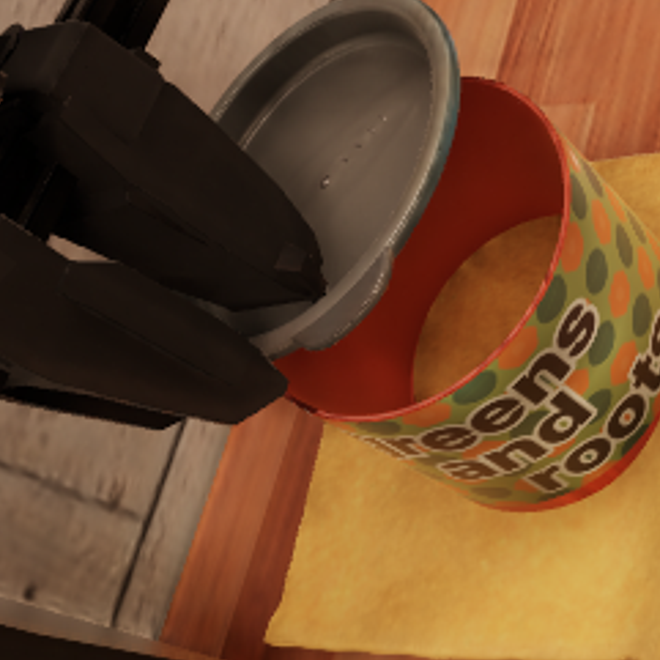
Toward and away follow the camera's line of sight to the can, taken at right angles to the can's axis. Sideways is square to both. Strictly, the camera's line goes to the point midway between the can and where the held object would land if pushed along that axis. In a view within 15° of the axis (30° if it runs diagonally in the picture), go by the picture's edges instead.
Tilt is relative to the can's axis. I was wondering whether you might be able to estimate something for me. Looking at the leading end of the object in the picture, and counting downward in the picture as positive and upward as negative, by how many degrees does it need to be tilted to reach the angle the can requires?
+4.7°
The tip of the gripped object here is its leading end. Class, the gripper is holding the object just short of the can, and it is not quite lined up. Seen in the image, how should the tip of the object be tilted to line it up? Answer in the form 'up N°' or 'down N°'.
down 4.7°
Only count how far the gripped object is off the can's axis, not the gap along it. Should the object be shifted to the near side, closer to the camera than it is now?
Yes
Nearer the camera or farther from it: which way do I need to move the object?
Nearer the camera.
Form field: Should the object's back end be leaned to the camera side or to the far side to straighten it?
The back end should be leaned 8.2° to the camera side.
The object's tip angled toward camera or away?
toward
